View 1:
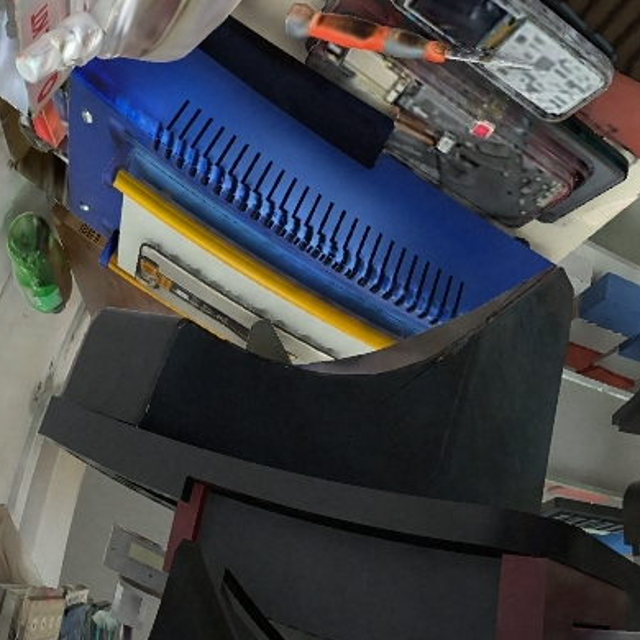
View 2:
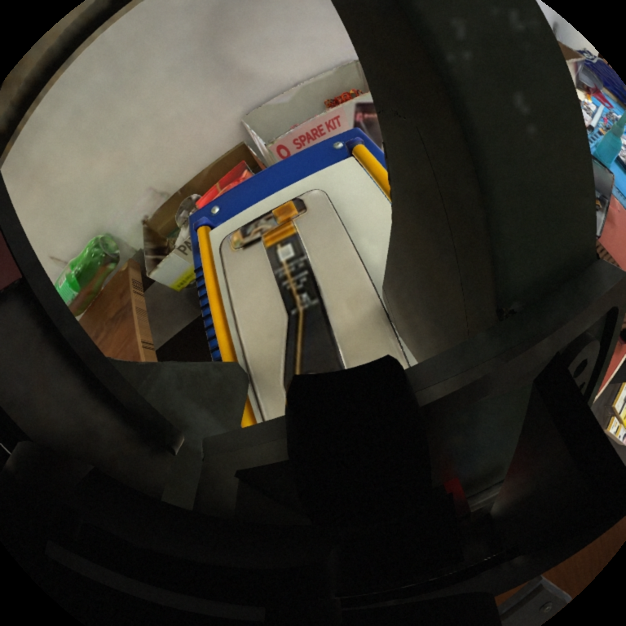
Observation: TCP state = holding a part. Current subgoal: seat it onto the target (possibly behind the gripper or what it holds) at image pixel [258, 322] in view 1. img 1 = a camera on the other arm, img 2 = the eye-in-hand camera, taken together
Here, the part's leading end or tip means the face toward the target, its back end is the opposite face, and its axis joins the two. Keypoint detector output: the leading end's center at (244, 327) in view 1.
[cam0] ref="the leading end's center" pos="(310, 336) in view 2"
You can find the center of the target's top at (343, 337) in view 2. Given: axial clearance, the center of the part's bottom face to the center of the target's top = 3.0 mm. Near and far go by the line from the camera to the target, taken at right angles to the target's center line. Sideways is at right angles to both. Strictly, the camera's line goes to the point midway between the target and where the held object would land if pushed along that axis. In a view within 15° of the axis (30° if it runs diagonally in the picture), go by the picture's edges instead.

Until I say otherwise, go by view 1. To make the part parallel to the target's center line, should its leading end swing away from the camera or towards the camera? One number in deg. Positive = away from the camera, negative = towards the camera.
1

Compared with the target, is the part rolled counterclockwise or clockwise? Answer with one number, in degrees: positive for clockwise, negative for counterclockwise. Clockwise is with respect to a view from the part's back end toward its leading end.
1

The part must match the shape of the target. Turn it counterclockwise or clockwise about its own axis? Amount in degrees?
1° counterclockwise

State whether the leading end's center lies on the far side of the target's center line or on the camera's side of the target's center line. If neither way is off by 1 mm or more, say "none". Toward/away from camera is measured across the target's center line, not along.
far side

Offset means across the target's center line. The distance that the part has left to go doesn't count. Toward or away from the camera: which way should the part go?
Toward the camera
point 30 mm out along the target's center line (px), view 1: (242, 365)
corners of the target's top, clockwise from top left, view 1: (120, 187), (438, 376), (367, 407), (112, 263)
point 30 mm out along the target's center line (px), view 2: (329, 322)
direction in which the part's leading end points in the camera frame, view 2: [0.29, 0.26, 0.92]
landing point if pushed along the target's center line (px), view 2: (312, 337)
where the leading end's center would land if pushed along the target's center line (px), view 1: (245, 323)

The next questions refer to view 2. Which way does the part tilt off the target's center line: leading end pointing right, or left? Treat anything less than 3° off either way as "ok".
ok
